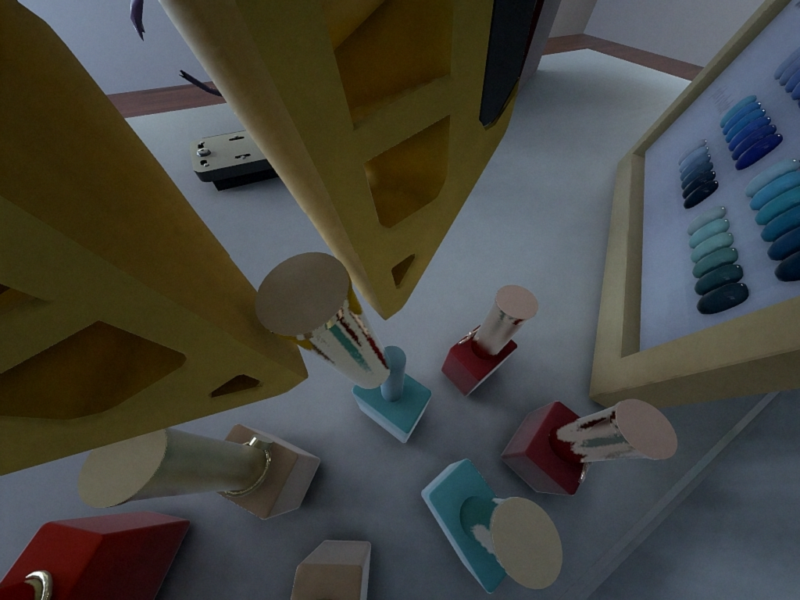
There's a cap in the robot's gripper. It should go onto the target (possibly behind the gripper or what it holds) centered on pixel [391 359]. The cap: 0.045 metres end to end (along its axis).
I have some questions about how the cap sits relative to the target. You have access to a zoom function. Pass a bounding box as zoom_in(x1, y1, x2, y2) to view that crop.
zoom_in(320, 290, 450, 420)
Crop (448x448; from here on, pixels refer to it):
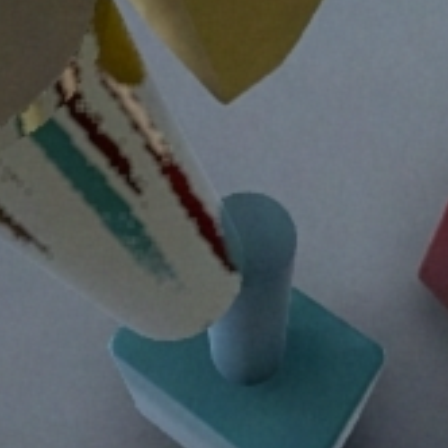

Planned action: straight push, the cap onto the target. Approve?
Not yet. Tilt the cap's tail end 10 degrees right and 4 degrees away from the camera, pivoting on its bottom. Move the cap 6.7 mm right and 3.0 mm away from the camera. Then guide it straight on.

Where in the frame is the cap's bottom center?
[173, 266]

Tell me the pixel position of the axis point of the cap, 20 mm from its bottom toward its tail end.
[105, 189]

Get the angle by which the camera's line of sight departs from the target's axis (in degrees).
21

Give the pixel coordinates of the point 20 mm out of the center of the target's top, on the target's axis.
[245, 137]

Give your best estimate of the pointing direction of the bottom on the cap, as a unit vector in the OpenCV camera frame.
[0.13, 0.49, 0.86]

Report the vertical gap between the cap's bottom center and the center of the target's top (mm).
3.1
